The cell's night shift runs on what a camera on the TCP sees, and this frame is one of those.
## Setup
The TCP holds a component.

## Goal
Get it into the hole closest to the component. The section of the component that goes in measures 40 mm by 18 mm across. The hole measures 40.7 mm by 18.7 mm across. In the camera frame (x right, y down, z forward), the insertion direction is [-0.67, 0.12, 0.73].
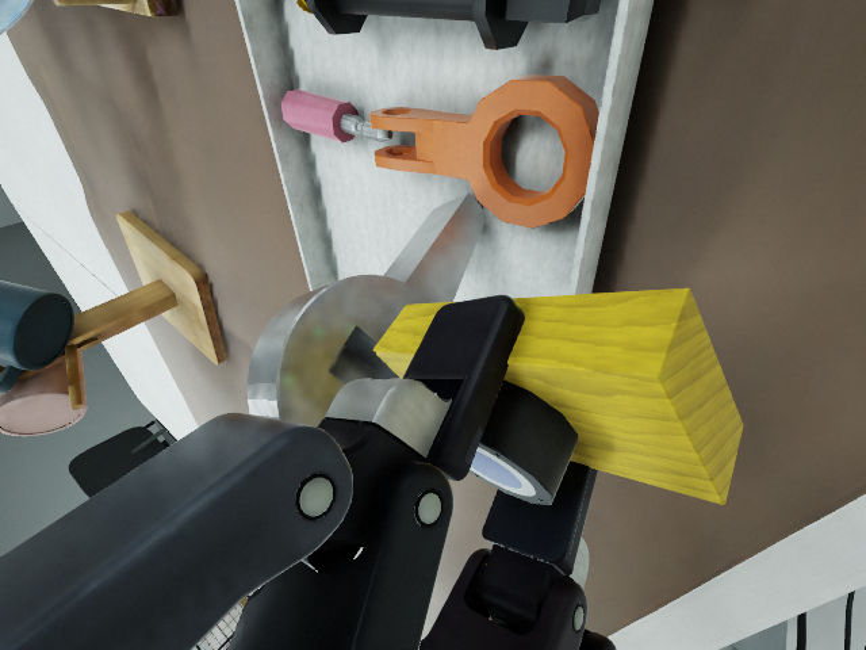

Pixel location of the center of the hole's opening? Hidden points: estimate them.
(384, 381)

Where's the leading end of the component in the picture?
(429, 368)

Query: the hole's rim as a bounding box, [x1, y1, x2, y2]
[327, 325, 431, 434]

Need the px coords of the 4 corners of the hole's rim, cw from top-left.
(356, 325), (431, 390), (411, 434), (327, 371)

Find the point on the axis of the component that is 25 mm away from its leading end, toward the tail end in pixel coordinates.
(489, 376)

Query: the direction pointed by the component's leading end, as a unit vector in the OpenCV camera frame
[-0.64, 0.00, 0.77]

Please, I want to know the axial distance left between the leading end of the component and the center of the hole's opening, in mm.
23.4

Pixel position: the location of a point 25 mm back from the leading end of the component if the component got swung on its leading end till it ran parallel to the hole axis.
(491, 365)

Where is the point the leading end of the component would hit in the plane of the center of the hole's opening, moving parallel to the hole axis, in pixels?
(385, 371)

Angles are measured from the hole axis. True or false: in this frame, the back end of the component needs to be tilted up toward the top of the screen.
True

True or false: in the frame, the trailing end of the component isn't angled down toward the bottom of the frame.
False

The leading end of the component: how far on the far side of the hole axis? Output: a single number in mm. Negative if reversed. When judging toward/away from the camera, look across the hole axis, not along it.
+0.3

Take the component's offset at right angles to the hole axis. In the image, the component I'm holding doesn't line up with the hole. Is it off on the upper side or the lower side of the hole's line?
upper

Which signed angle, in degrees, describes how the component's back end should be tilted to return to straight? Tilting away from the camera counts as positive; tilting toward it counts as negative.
+2°

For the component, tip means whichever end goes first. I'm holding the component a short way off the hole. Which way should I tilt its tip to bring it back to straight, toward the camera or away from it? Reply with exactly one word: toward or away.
toward

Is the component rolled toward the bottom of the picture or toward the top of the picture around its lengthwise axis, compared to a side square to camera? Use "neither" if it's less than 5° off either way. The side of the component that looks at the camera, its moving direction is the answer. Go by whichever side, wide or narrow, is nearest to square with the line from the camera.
up

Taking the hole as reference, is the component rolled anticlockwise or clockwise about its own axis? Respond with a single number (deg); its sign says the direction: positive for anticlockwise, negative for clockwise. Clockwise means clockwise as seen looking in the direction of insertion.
-3
